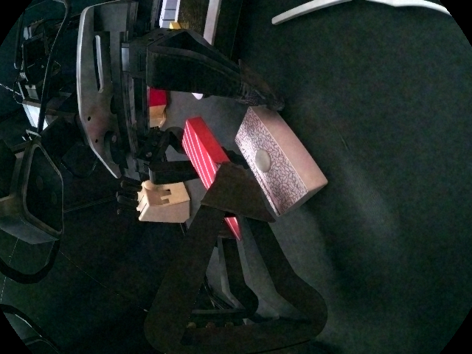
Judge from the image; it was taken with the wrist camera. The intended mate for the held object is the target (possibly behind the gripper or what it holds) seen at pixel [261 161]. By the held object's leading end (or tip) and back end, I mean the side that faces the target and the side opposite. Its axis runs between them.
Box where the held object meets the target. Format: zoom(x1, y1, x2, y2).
zoom(120, 80, 340, 300)
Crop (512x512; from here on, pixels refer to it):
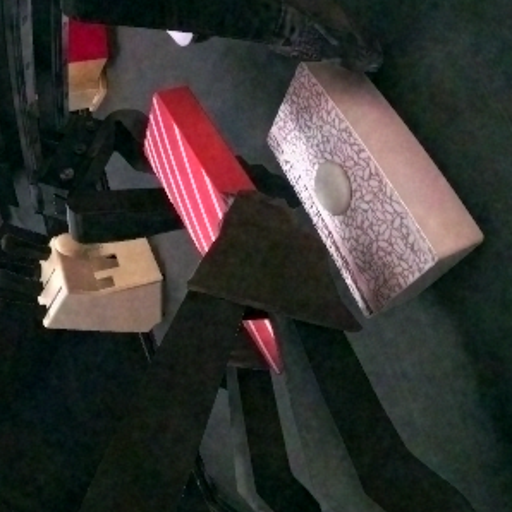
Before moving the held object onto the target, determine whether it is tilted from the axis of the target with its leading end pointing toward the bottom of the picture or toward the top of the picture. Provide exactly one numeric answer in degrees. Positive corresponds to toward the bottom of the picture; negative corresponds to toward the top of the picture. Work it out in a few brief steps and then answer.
Leading end at [242, 216]
10 mm back along its center line: [209, 228]
If it were straight, that would be at [206, 224]
The difference has a component of 4.4 px toward the bottom of the picture
At about 4.07 px/mm, that's 4.4 / 4.07 = 1.1 mm
Its back end leans asin(1.1 / 10) = 6° that way, so its leading end points toward the top of the picture
Final answer: -6
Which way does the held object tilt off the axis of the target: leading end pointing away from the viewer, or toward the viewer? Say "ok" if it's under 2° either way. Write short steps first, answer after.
If it were straight, the held object would be seen about 66° from end-on
It's seen about 61° from end-on
Its back end leans 66 - 61 = 5° toward the viewer, so its leading end points away from the viewer
Final answer: Away
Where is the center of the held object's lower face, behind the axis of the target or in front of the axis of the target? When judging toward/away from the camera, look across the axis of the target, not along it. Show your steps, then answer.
Leading end at [242, 216], target at [328, 189]
Gap along the axis ≈ 26.4 mm
Pushed straight on, it lands at [325, 196]
Its miss has a component of 5.0 px away from the viewer
Scale that way ≈ 2.06 px/mm
Offset = 5.0 / 2.06 = 2.4 mm
Final answer: Behind
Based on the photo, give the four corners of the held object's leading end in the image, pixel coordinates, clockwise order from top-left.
[185, 82], [351, 326], [304, 357], [170, 142]
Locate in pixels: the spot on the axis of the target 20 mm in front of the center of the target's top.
[267, 203]
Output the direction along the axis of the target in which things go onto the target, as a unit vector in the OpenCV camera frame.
[0.86, -0.22, 0.46]
